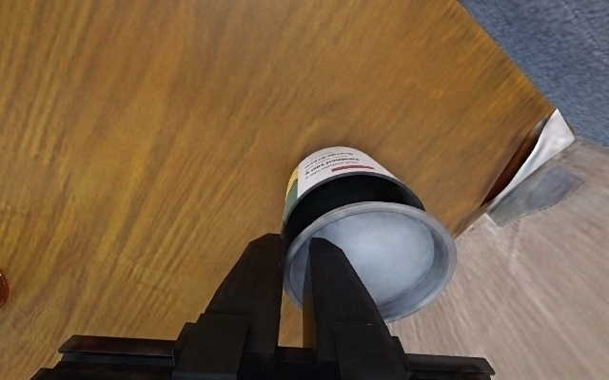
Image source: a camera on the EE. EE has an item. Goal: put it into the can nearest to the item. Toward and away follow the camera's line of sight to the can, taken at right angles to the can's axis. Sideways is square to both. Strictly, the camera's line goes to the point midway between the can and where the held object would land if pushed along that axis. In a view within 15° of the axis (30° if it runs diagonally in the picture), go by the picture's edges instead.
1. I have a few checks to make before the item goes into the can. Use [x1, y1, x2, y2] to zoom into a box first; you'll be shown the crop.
[200, 120, 450, 370]
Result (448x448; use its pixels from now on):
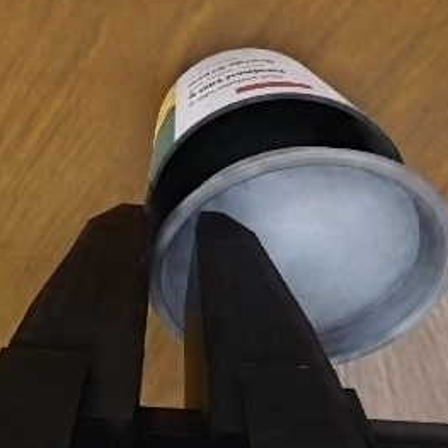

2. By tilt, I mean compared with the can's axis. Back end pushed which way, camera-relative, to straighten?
Toward the camera.

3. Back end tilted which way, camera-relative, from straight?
Away from the camera.

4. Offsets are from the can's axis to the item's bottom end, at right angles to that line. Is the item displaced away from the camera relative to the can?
Yes

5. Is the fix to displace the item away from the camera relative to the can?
No
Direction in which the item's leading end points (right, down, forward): [-0.02, -0.48, 0.88]
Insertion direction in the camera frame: [-0.02, -0.36, 0.93]

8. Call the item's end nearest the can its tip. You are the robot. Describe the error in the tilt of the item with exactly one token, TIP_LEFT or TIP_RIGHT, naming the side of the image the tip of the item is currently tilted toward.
TIP_RIGHT
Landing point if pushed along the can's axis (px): x=284, y=236
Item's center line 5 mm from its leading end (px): x=296, y=269
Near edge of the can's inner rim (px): x=232, y=108
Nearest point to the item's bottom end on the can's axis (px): x=282, y=235
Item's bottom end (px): x=291, y=253
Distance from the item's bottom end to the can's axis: 5.4 mm
